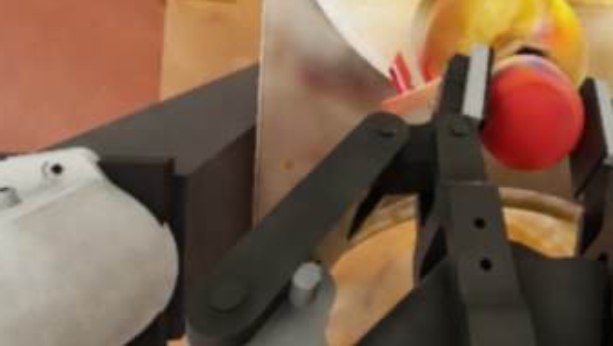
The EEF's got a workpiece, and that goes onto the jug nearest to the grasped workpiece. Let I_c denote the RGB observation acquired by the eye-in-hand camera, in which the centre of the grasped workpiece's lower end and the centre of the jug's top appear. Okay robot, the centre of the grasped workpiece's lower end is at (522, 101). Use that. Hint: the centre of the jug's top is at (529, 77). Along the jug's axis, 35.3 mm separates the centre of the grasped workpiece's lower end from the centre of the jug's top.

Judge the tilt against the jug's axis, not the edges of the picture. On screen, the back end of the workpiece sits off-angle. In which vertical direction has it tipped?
Down

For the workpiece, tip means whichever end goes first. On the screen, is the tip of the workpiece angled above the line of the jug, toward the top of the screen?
Yes
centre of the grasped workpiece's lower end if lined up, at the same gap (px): (548, 93)

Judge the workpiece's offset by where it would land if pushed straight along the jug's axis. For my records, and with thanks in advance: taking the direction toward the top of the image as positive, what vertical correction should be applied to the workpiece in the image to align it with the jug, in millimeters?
+2.6 mm

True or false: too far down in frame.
True
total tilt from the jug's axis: 7°
